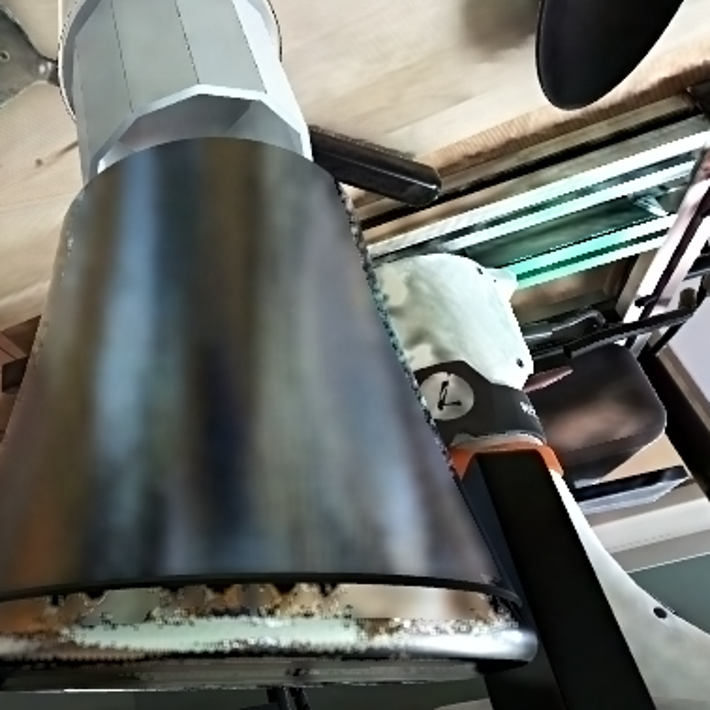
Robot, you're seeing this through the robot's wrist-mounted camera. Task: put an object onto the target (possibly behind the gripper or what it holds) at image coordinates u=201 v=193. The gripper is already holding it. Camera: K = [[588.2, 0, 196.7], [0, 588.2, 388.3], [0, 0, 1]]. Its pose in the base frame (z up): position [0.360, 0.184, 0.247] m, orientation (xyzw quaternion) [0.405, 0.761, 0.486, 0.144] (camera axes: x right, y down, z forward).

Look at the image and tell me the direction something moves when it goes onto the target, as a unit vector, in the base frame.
[0.00, 0.00, -1.00]

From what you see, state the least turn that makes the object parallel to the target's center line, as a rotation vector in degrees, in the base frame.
[-5, -7, 0]

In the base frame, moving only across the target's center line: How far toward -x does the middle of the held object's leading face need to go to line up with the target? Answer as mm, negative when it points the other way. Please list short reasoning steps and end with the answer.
Move to the right ≈ 1.5 mm, along [-0.77, 0.63, 0.00]
Move further from the camera ≈ 2.8 mm, along [0.63, 0.77, 0.00]
x: 1.5 × -0.77 + 2.8 × 0.63 = 0.6 mm
=> -0.6

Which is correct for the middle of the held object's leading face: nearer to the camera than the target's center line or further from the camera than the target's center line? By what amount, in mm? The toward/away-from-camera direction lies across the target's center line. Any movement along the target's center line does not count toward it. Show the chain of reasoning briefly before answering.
Leading end at (209, 258), target at (201, 193)
Gap along the axis ≈ 17.6 mm
Pushed straight on, it lands at (191, 184)
Its miss has a component of 12.2 px nearer to the camera
Scale that way ≈ 4.34 px/mm
Offset = 12.2 / 4.34 = 2.8 mm
=> nearer, 2.8 mm

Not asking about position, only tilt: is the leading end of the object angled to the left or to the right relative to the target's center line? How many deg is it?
right, 9°

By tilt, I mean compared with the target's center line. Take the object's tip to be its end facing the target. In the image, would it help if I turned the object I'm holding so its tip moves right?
No

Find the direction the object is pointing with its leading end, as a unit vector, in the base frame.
[-0.13, 0.09, -0.99]

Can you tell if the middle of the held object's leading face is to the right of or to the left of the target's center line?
left

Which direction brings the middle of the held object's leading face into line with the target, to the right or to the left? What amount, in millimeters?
right, 1.5 mm

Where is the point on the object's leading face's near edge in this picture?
(177, 138)

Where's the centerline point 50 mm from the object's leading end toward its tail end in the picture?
(222, 578)

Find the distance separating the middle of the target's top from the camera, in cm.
11.2 cm

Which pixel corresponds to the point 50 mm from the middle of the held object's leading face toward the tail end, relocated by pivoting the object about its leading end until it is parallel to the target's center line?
(285, 569)
